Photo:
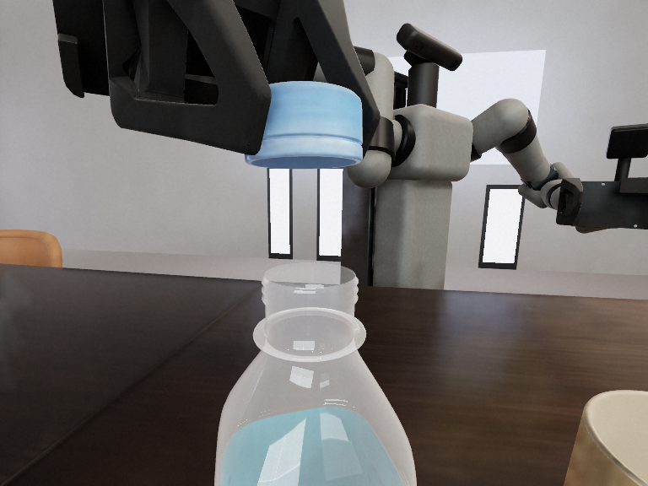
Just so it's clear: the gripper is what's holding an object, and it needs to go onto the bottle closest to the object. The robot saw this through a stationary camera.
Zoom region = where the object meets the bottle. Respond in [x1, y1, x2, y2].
[90, 70, 380, 360]
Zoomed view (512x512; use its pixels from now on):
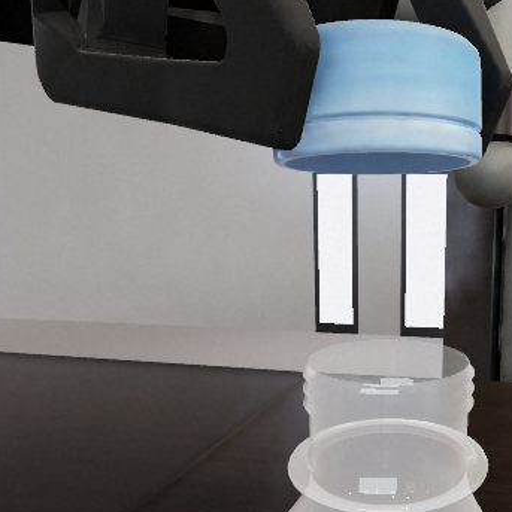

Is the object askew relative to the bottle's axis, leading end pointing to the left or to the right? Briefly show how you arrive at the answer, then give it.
Leading end at (378, 165)
10 mm back along its center line: (376, 95)
If it were straight, that would be at (378, 95)
The difference has a component of 1.8 px to the left
At about 6.8 px/mm, that's 1.8 / 6.8 = 0.3 mm
Its upper end leans asin(0.3 / 10) = 2° that way, so its leading end points to the right
So: right

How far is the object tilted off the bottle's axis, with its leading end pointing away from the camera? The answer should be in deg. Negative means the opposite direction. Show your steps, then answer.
Leading end at (378, 165)
10 mm back along its center line: (376, 95)
If it were straight, that would be at (378, 95)
The difference has a component of 0.5 px further from the camera
At about 1.37 px/mm, that's 0.5 / 1.37 = 0.4 mm
Its upper end leans asin(0.4 / 10) = 2° that way, so its leading end points nearer to the camera
So: -2

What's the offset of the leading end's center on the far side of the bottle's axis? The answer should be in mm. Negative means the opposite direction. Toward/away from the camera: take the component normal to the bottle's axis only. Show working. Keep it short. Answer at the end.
Leading end at (378, 165), bottle at (389, 362)
Gap along the axis ≈ 30.5 mm
Pushed straight on, it lands at (378, 360)
Its miss has a component of 2.0 px further from the camera
Scale that way ≈ 1.74 px/mm
Offset = 2.0 / 1.74 = 1.1 mm
So: 1.1

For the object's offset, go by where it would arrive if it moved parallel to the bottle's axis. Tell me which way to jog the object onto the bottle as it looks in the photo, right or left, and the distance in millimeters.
Right, 1.7 millimeters
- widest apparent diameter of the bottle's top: 172 px
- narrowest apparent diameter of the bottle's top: 48 px
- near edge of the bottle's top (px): (390, 390)
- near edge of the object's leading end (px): (377, 150)
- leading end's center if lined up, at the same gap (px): (389, 164)
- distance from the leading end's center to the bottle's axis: 2.0 mm
